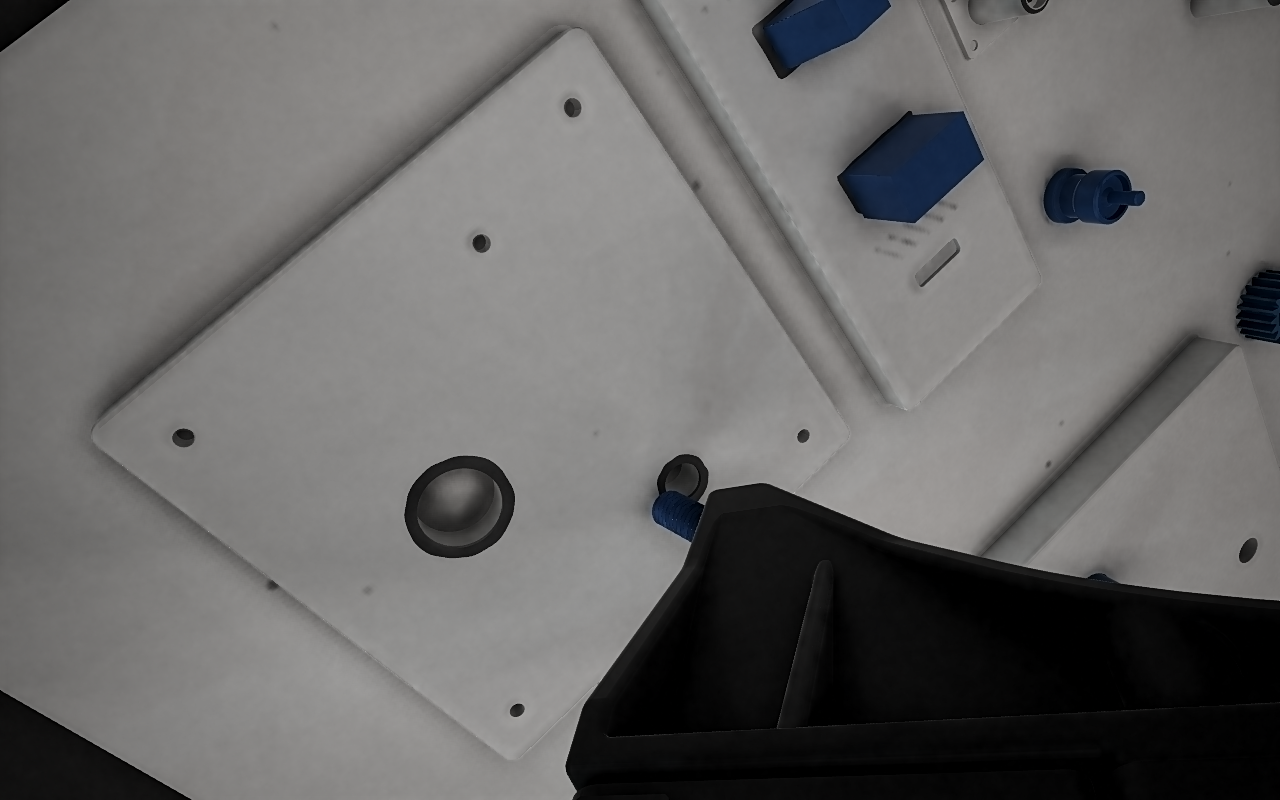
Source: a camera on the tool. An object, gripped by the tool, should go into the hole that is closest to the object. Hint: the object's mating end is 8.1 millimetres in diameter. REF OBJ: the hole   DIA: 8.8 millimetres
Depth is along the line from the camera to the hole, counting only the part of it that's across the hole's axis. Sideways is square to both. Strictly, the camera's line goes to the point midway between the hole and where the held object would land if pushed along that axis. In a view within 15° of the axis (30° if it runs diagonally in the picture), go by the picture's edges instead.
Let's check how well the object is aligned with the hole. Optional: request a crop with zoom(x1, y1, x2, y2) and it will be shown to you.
zoom(590, 420, 750, 580)
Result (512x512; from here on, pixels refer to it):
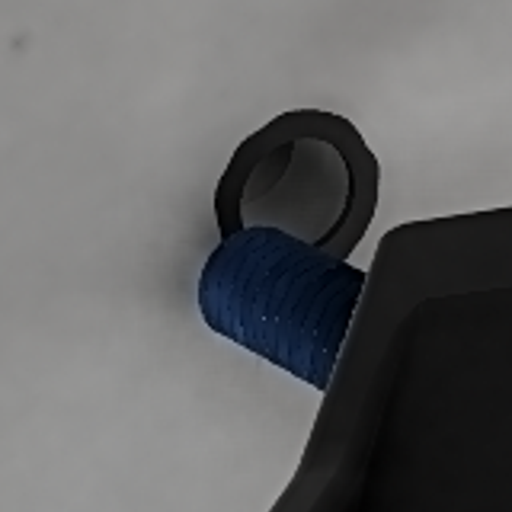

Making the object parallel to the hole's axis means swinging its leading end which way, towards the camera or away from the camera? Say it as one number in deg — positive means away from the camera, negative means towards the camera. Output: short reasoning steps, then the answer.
If it were straight, the object would be seen about 34° from end-on
It's seen about 42° from end-on
Its back end leans 42 - 34 = 8° away from the camera, so its leading end points towards the camera
So: +8

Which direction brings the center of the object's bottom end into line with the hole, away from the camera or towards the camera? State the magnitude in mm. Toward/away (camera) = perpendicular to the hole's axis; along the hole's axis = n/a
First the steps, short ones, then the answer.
Leading end at (244, 279), hole at (298, 198)
Gap along the axis ≈ 3.5 mm
Pushed straight in, it lands at (223, 259)
Its miss has a component of 16.2 px towards the camera
Scale that way ≈ 12.03 px/mm
Offset = 16.2 / 12.03 = 1.3 mm
So: 1.3 mm away

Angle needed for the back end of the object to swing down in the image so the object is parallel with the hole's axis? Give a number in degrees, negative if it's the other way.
+10

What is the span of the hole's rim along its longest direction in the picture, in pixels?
127

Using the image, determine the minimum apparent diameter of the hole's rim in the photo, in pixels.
104

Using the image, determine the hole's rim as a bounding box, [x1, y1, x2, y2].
[240, 139, 354, 257]

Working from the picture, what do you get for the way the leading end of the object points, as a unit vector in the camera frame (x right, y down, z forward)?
[-0.57, -0.19, 0.80]

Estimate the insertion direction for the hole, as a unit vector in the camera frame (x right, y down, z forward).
[-0.38, -0.26, 0.89]

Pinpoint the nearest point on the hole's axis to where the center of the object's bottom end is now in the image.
(320, 216)
